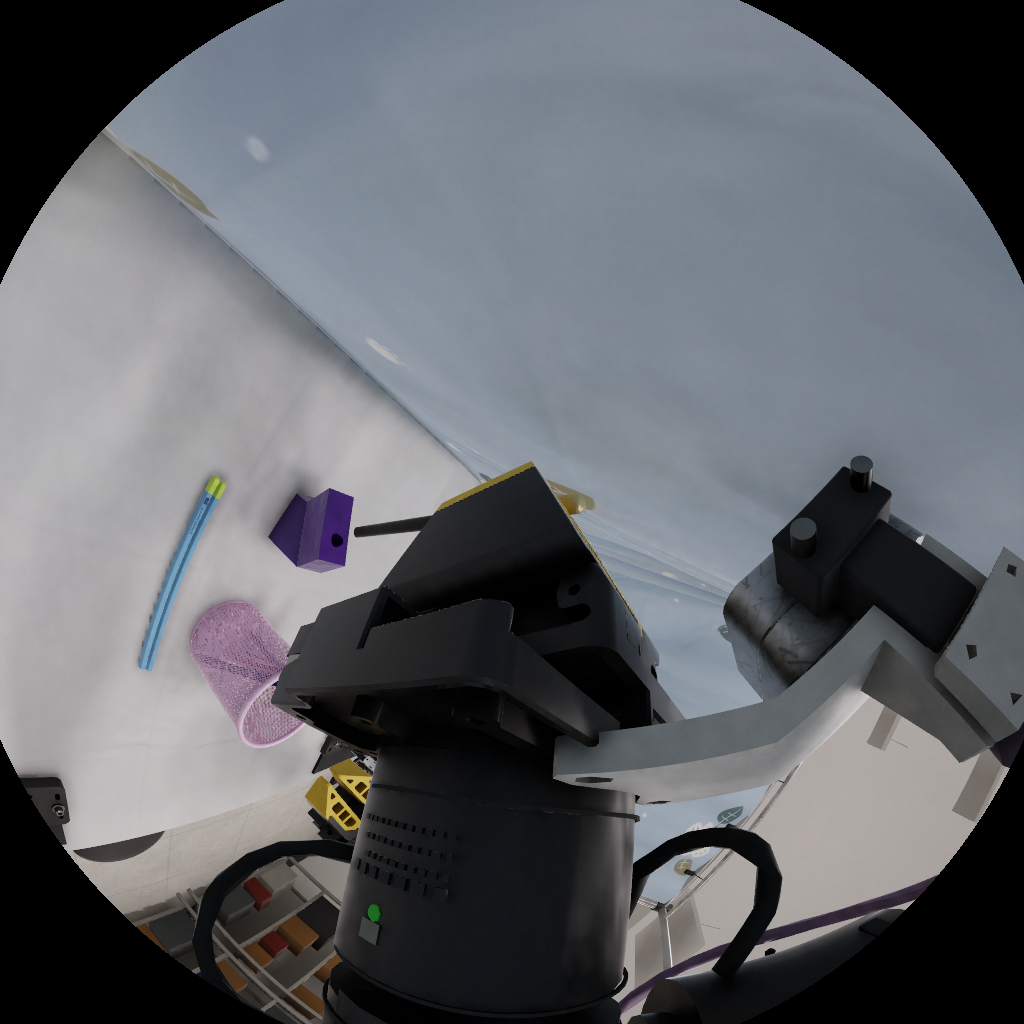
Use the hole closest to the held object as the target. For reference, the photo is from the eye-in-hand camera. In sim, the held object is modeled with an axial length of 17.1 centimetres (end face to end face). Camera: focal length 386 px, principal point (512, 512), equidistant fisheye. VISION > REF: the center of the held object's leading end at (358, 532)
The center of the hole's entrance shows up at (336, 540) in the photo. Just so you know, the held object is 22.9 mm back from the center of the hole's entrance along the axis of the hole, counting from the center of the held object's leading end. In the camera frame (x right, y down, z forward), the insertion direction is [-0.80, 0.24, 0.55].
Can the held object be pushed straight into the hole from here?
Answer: Not yet. Tilt the held object's tail end 6° up in the image and 10° away from the camera, pivoting on its leading end. Shift the held object 4.3 mm toward the camera. Then guide it straight in.
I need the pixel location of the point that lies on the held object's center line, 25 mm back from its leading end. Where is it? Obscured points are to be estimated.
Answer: (375, 530)
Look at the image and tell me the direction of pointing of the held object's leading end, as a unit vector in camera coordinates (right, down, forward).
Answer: [-0.74, 0.10, 0.67]
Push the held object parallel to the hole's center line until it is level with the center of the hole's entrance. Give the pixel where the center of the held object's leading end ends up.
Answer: (341, 538)
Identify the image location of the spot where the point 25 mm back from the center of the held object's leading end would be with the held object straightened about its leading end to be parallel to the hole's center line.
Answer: (379, 524)
